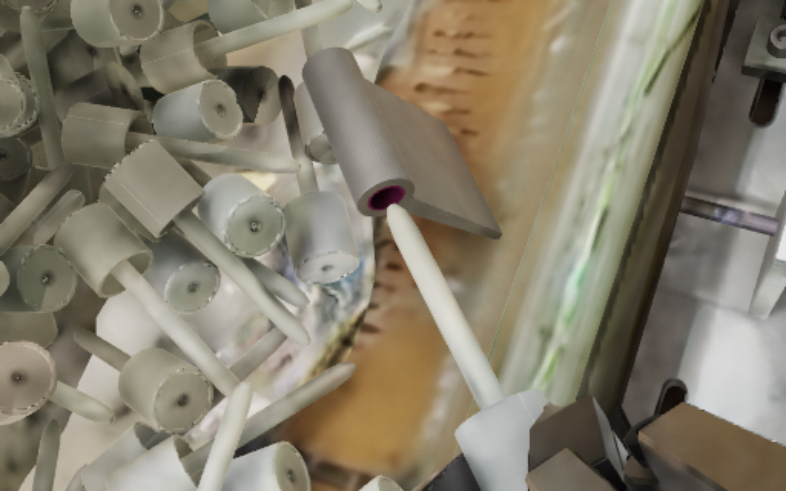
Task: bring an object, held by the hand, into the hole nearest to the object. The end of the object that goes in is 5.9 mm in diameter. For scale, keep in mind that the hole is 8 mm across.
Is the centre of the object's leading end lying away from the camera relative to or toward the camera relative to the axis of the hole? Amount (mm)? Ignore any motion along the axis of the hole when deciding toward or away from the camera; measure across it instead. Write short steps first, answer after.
Leading end at (391, 205), hole at (386, 198)
Gap along the axis ≈ 4.0 mm
Pushed straight in, it lands at (385, 191)
Its miss has a component of 6.3 px toward the camera
Scale that way ≈ 2.29 px/mm
Offset = 6.3 / 2.29 = 2.8 mm
Answer: Toward, 2.8 mm
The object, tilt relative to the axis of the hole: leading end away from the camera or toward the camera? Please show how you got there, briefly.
If it were straight, the object would be seen about 59° from end-on
It's seen about 62° from end-on
Its back end leans 62 - 59 = 3° away from the camera, so its leading end points toward the camera
Answer: Toward
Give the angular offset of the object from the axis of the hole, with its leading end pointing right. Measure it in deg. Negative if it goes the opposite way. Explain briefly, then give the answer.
Leading end at (391, 205)
50 mm back along its center line: (491, 400)
If it were straight, that would be at (479, 402)
The difference has a component of 12.6 px right
At about 5.01 px/mm, that's 12.6 / 5.01 = 2.5 mm
Its back end leans asin(2.5 / 50) = 3° that way, so its leading end points left
Answer: -3
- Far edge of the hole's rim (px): (389, 206)
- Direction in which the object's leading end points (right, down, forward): [-0.40, -0.81, 0.43]
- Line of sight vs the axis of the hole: 58°
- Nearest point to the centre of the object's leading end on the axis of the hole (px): (392, 211)
